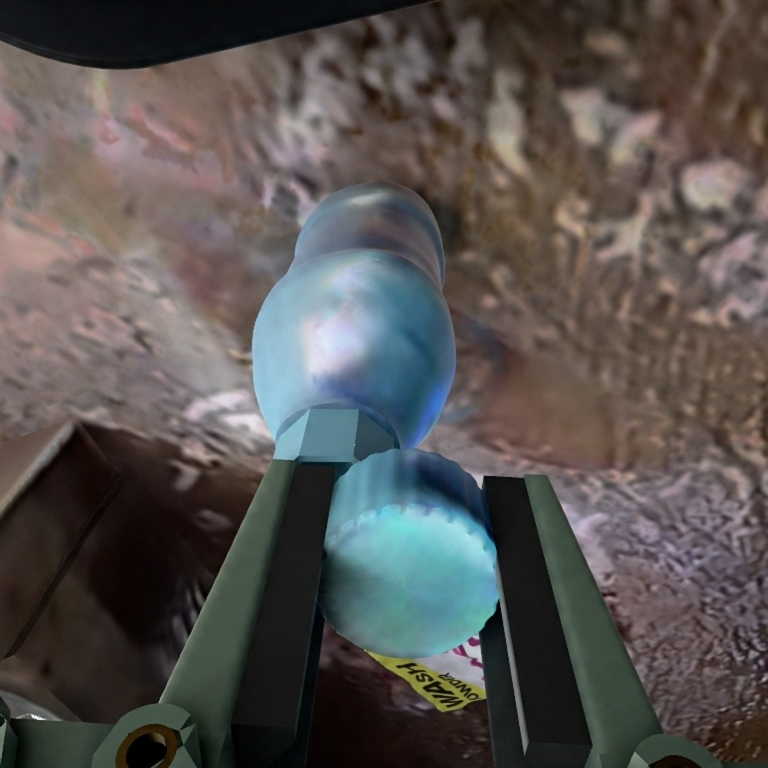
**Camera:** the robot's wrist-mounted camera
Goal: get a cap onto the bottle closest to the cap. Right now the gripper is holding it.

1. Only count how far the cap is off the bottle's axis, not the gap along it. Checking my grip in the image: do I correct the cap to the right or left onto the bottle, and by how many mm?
Left, 15.0 mm

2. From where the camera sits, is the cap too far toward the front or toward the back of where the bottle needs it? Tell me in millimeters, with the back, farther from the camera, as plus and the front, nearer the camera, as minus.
-1.7 mm

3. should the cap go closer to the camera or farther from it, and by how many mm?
farther from the camera, 1.7 mm

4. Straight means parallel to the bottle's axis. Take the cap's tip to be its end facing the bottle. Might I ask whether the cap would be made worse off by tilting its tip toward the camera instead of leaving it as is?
No

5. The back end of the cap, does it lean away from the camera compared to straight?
No
